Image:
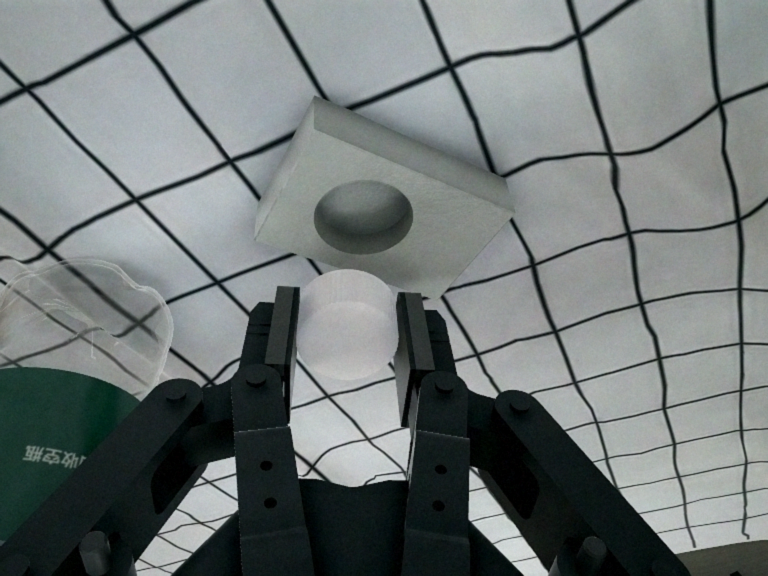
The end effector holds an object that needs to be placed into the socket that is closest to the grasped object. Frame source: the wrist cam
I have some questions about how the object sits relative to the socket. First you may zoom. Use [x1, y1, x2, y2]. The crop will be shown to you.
[180, 120, 450, 390]
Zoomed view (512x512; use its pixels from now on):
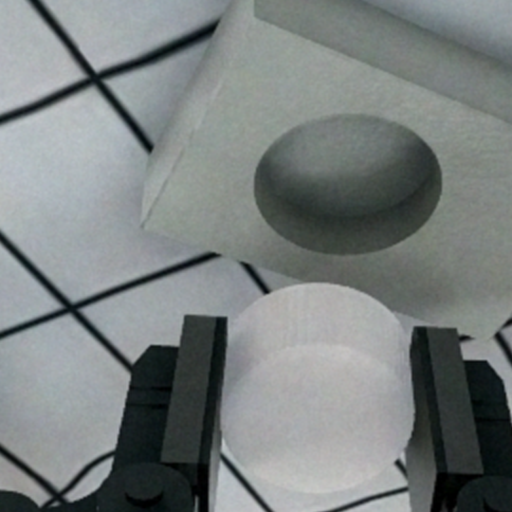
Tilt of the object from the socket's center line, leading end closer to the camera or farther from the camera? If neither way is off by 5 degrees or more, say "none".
Farther
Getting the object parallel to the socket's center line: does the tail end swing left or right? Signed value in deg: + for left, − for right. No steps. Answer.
-1
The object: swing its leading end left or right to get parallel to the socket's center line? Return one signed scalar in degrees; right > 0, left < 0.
-1
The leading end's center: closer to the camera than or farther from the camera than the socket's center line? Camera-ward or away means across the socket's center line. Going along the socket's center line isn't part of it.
Farther
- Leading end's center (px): (317, 359)
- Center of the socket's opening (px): (348, 188)
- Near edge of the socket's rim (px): (346, 113)
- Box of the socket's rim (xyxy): [253, 113, 442, 255]
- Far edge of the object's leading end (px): (320, 430)
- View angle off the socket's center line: 42 degrees
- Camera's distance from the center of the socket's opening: 20.9 cm
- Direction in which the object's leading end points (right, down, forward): [-0.05, -0.58, 0.81]
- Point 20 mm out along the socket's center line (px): (353, 272)
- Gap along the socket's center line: 2.4 cm
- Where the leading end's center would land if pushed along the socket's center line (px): (314, 260)
